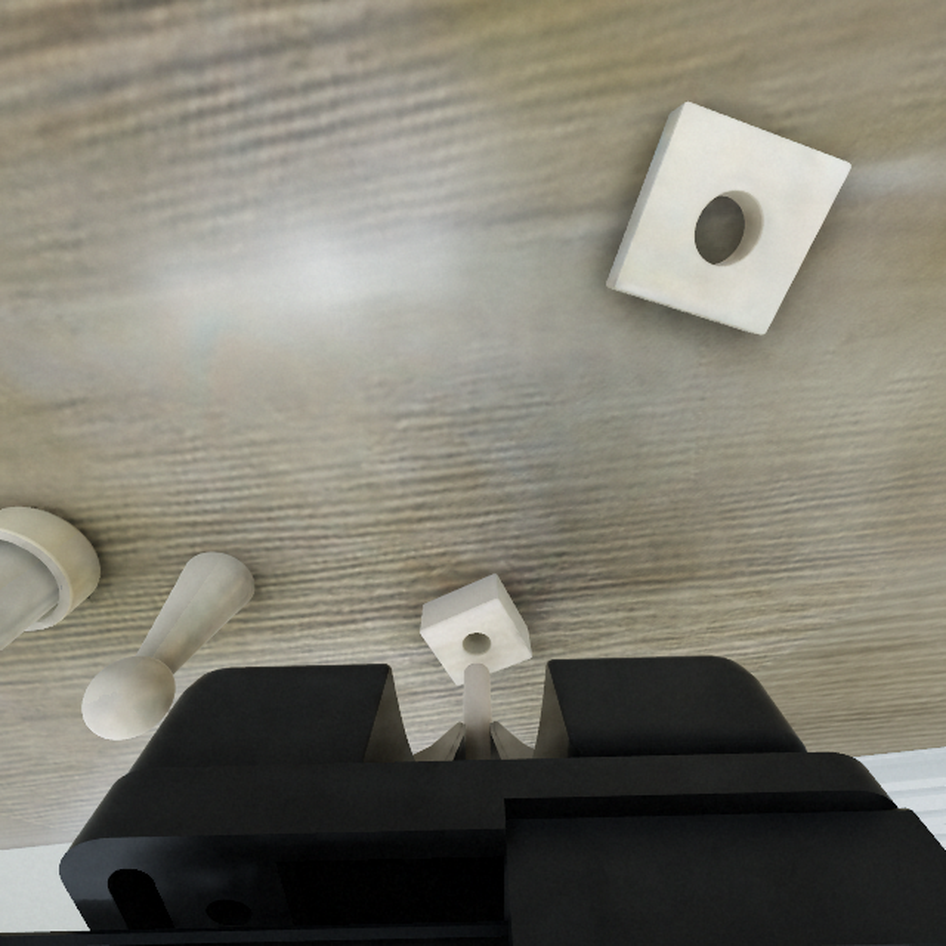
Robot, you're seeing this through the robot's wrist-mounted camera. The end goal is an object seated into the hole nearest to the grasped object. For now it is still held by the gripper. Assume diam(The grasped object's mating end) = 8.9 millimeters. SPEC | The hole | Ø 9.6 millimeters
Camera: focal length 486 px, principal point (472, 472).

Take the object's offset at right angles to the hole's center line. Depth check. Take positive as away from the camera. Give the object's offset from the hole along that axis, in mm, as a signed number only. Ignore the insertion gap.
+7.5
